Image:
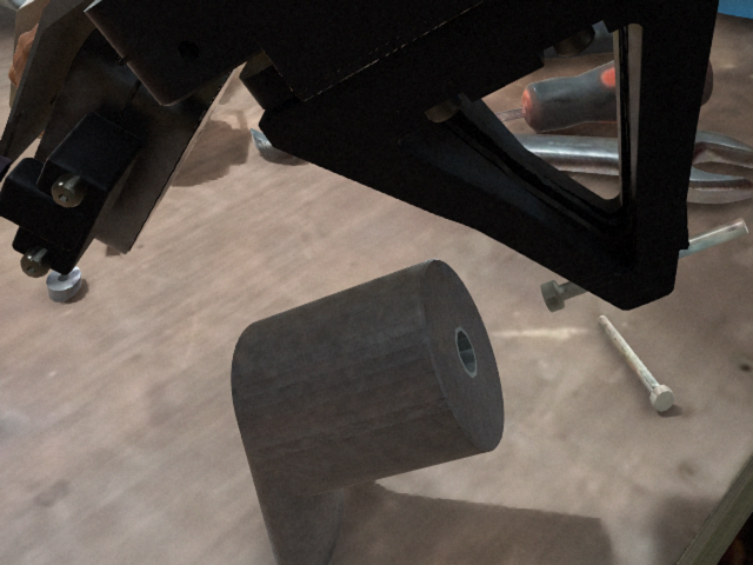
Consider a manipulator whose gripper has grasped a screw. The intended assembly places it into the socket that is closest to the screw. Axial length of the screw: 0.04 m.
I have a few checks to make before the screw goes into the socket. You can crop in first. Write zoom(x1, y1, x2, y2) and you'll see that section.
zoom(390, 230, 620, 460)
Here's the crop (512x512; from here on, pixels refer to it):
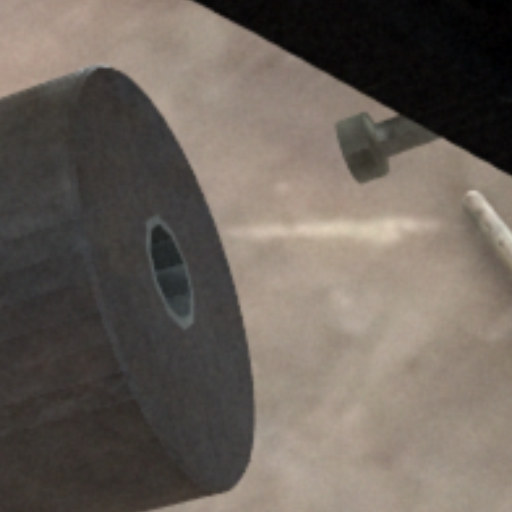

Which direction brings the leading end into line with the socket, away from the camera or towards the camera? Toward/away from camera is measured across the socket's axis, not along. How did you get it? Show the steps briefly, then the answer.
Leading end at (347, 153), socket at (170, 271)
Gap along the axis ≈ 21.0 mm
Pushed straight in, it lands at (144, 217)
Its miss has a component of 8.6 px towards the camera
Scale that way ≈ 3.01 px/mm
Offset = 8.6 / 3.01 = 2.9 mm
So: Away

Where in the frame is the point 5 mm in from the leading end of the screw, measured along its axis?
(398, 134)

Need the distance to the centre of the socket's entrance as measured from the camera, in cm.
17.7 cm

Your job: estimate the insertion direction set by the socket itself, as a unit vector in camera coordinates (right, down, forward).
[-0.88, 0.31, 0.37]

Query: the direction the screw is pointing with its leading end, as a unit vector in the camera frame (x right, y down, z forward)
[-0.86, 0.35, 0.37]

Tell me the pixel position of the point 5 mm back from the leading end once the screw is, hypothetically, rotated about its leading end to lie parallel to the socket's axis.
(399, 136)

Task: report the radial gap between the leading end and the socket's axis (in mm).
6.5 mm

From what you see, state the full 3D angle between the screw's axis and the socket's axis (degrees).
3 degrees
